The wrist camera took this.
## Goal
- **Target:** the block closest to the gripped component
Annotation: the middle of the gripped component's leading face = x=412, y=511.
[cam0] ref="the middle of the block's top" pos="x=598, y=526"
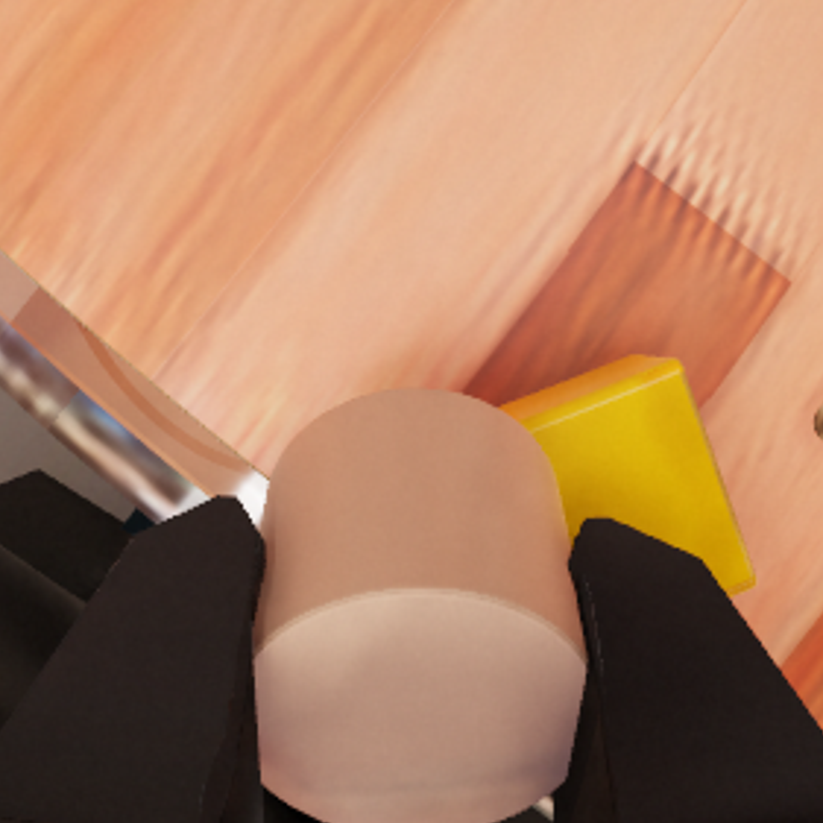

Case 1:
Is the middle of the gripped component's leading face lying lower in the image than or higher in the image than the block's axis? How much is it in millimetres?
higher, 3 mm

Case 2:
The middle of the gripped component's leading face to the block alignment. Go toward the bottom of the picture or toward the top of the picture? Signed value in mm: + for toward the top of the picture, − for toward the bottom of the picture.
-3

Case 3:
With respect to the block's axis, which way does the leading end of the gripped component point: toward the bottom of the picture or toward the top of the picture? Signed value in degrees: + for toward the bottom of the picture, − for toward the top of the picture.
-27

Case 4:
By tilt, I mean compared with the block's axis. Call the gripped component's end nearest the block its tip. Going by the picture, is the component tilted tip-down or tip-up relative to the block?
tip-up

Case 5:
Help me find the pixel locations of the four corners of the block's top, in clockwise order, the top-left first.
x=425, y=456, x=681, y=356, x=762, y=587, x=511, y=688

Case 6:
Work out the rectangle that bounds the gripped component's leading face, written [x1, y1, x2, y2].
[265, 384, 558, 620]

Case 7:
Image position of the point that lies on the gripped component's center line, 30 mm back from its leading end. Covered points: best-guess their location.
x=414, y=728

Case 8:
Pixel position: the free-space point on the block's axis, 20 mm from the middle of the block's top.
x=631, y=561

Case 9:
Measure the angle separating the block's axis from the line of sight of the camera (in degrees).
13 degrees

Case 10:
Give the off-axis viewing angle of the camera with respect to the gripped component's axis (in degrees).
36 degrees

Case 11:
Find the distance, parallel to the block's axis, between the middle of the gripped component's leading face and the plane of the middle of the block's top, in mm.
Can't tell exactly when looking along the axis: about 2 to 15 mm. A look from the side would help.

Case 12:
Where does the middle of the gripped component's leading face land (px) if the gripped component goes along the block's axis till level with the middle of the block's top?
x=413, y=498

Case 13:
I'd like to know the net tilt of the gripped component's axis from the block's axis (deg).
27 degrees

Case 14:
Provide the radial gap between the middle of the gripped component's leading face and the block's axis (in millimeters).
20 mm
